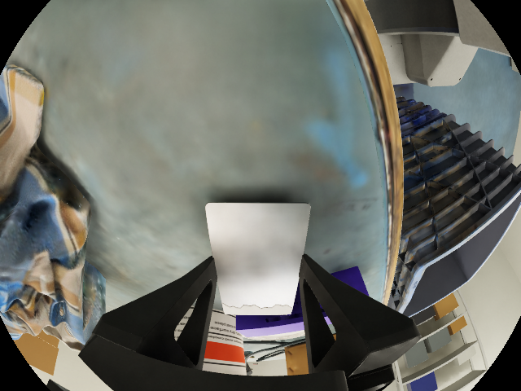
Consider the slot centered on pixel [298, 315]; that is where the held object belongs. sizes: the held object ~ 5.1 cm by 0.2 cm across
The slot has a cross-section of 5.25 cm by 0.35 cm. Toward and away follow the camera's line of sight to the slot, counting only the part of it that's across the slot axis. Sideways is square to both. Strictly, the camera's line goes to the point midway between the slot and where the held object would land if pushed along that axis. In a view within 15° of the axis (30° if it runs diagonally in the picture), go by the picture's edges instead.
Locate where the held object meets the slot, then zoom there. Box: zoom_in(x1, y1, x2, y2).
zoom_in(60, 81, 370, 391)
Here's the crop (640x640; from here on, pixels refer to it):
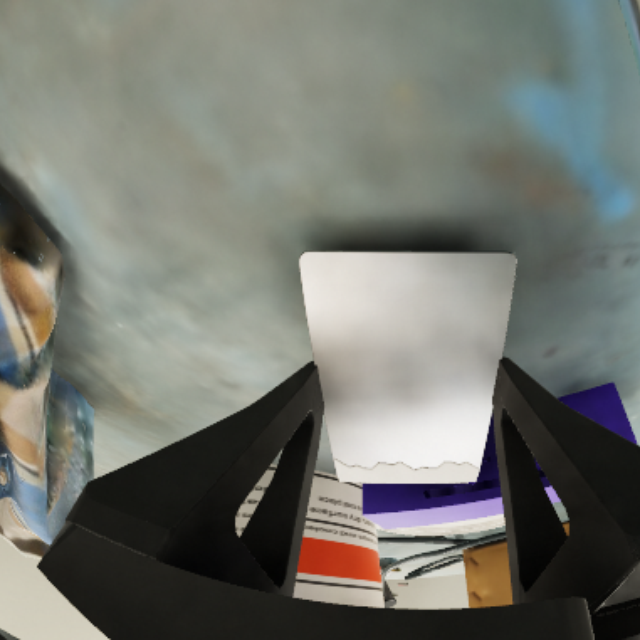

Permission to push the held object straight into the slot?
Not yet. Tilt the held object's tail end 18.4 degrees to the left and 7.8 degrees nearer to the camera, pivoting on its leading end. Move the held object 26.6 mm to the right and 13.6 mm nearer to the camera. Then slide it straight in.
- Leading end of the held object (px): [407, 482]
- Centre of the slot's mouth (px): [492, 483]
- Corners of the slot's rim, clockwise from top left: [423, 490], [559, 464], [561, 472], [423, 498]
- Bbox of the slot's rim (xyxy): [423, 464, 561, 498]
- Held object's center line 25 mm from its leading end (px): [407, 442]
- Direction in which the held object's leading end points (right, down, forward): [-0.01, 0.92, 0.40]
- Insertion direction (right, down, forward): [0.23, 0.76, 0.60]
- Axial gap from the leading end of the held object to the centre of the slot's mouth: 9.8 mm
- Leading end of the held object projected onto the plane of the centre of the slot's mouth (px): [413, 489]
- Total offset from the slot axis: 29.9 mm
